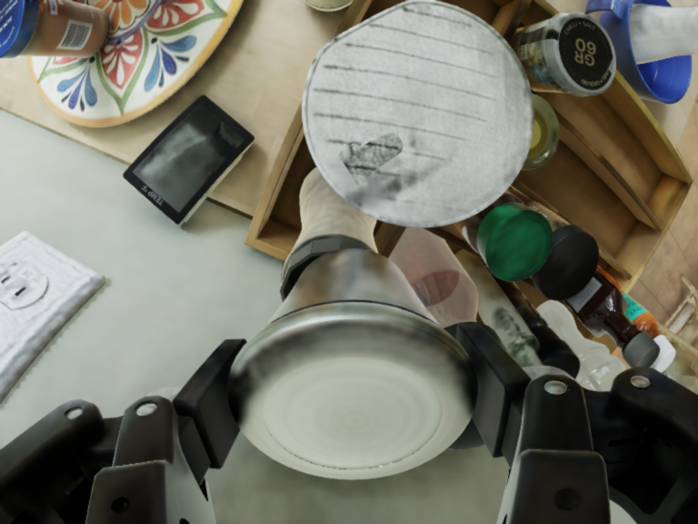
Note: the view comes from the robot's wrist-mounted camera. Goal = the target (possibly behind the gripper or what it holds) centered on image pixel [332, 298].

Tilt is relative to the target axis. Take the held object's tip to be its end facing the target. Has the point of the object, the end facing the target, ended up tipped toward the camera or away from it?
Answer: Away from it
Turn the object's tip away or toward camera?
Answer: toward
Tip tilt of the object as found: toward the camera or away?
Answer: As found, the tip is tilted 5° away from the camera.
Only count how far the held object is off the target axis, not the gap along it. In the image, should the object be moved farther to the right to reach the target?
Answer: No
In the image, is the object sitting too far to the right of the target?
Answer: Yes
